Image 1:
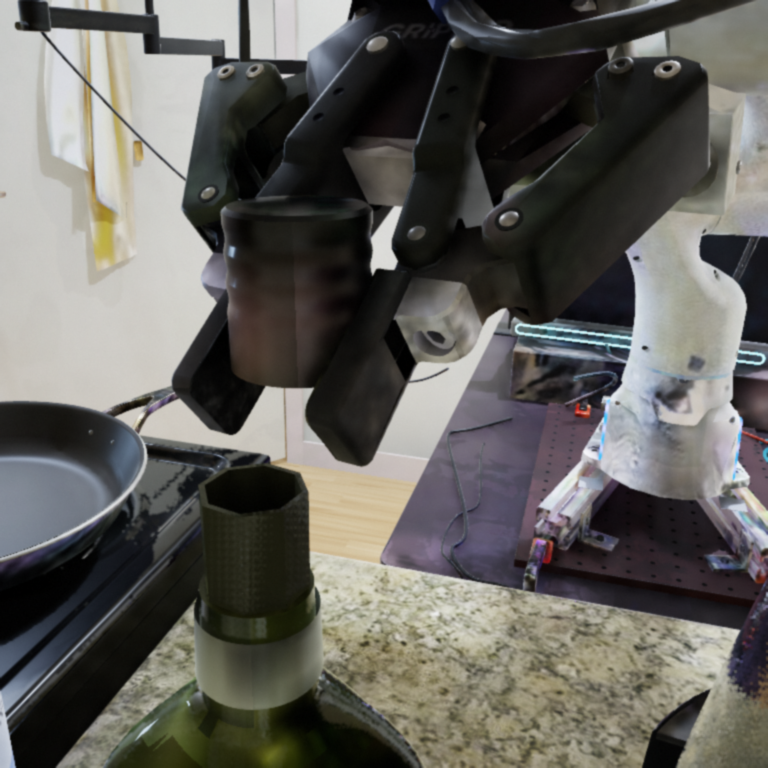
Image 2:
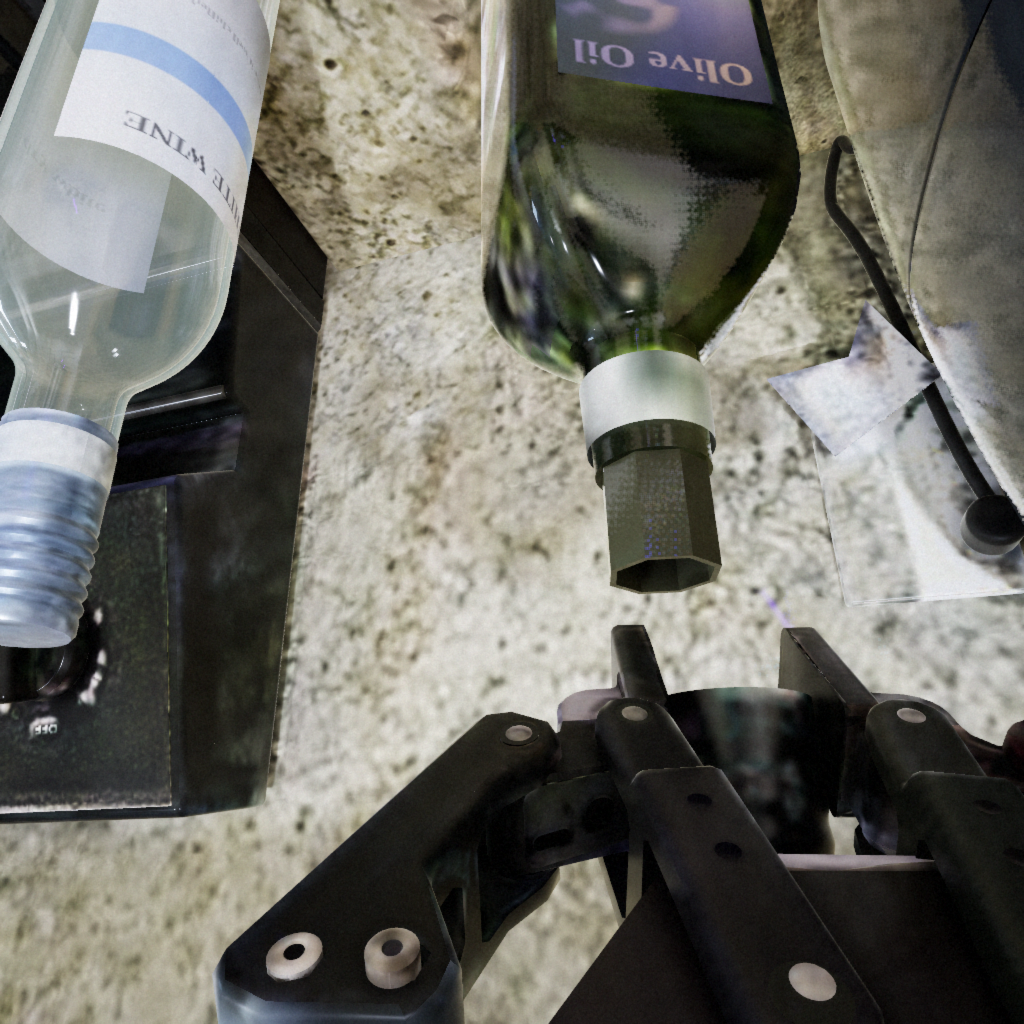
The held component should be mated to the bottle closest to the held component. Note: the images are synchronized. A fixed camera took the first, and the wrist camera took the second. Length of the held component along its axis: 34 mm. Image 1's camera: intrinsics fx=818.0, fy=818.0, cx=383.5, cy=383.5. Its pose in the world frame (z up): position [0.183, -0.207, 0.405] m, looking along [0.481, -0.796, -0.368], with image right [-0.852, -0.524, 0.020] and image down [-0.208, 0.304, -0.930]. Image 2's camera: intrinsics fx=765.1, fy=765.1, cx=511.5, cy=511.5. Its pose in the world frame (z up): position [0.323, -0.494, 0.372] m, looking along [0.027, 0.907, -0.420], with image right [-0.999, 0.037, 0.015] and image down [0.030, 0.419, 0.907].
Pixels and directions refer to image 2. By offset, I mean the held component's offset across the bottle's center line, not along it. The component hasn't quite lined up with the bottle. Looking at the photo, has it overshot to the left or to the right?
It has overshot to the right.
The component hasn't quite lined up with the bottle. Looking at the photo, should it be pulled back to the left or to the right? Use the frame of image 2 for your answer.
It should be pulled back to the left.
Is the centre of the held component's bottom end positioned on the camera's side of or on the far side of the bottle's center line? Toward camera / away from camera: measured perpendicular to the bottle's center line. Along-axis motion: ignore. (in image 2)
camera's side
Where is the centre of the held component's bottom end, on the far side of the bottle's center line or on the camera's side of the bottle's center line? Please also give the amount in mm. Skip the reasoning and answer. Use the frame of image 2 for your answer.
6.4 mm to the camera's side
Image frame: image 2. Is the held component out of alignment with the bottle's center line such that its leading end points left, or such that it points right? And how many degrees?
1° right
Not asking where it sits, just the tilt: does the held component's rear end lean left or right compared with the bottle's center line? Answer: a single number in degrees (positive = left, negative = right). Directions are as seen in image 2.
+1
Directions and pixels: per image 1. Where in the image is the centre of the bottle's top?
[253, 488]
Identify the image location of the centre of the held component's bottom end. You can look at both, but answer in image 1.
[302, 363]
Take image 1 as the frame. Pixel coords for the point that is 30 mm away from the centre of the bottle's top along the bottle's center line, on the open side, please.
[247, 365]
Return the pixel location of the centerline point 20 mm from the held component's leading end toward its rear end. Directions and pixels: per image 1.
[299, 273]
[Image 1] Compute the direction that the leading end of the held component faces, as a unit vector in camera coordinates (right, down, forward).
[0.00, 0.94, 0.35]
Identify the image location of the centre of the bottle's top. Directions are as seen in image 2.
[664, 576]
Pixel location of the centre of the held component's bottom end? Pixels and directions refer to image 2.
[728, 703]
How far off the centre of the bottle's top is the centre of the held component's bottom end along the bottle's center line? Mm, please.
29.8 mm
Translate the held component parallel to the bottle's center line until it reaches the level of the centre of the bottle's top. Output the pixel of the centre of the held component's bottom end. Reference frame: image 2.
[710, 561]
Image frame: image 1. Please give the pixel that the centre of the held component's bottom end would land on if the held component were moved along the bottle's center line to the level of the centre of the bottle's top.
[304, 483]
